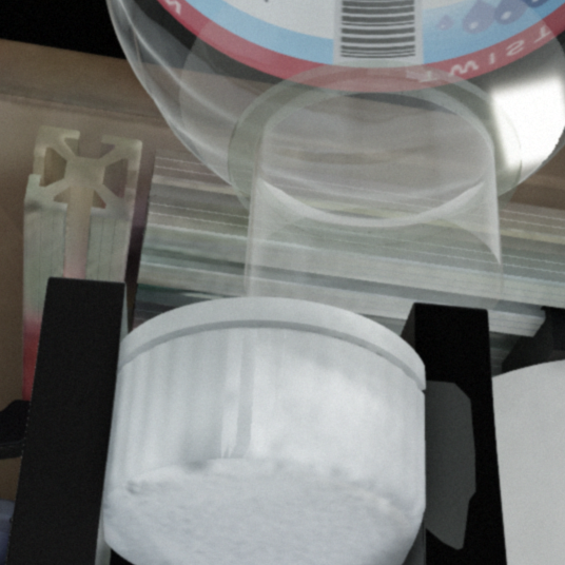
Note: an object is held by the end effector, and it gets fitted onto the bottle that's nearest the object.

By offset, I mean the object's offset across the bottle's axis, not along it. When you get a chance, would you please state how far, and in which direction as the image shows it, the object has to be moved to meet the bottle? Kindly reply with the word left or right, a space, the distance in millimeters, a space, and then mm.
right 9.1 mm
